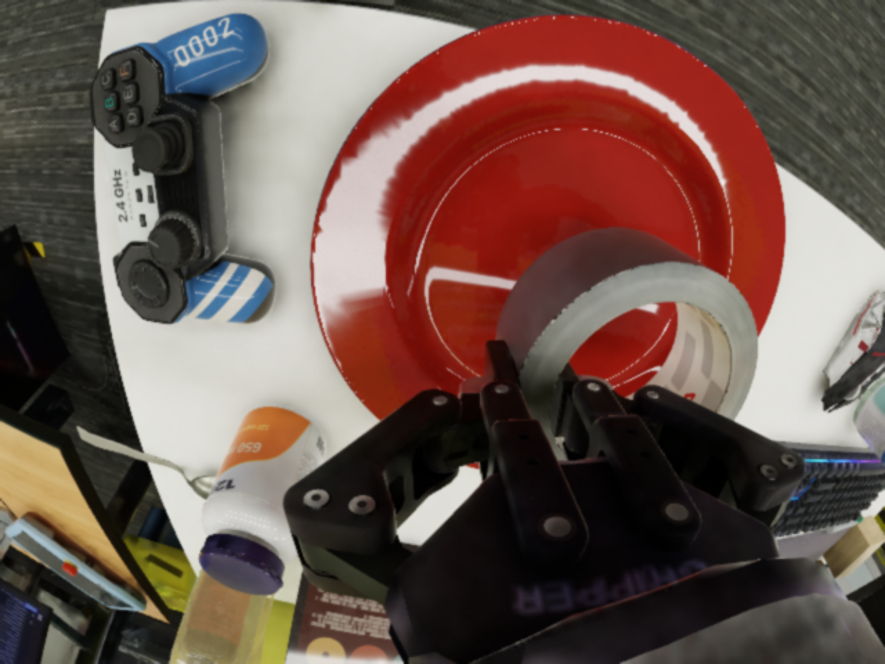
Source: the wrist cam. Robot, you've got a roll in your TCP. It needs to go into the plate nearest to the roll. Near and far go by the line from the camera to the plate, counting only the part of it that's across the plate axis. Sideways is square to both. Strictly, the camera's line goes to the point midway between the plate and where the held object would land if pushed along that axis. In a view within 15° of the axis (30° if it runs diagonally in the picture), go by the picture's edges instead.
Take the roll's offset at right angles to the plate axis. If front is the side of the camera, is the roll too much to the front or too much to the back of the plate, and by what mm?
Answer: Too much to the back, 11 mm.
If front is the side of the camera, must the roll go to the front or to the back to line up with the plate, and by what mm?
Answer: To the front, 11 mm.
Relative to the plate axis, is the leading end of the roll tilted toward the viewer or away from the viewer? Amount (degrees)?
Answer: away, 4°
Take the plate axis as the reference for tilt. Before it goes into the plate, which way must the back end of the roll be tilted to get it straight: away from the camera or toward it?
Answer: The back end must be tilted 4° away from the camera.
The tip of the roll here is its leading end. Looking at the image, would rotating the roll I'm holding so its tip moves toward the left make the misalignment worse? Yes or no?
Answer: Yes
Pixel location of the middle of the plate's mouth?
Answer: (578, 299)
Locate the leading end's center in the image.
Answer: (606, 338)
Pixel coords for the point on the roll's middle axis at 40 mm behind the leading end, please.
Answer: (641, 385)
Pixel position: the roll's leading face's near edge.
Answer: (547, 248)
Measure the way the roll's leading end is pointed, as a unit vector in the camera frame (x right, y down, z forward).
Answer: [-0.01, -0.44, 0.90]
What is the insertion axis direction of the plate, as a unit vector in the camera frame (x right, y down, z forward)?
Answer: [-0.02, -0.51, 0.86]
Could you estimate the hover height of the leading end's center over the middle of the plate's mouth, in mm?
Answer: 24 mm
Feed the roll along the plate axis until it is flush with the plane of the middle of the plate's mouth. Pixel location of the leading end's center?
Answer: (590, 313)
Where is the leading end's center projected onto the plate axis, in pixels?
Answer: (594, 323)
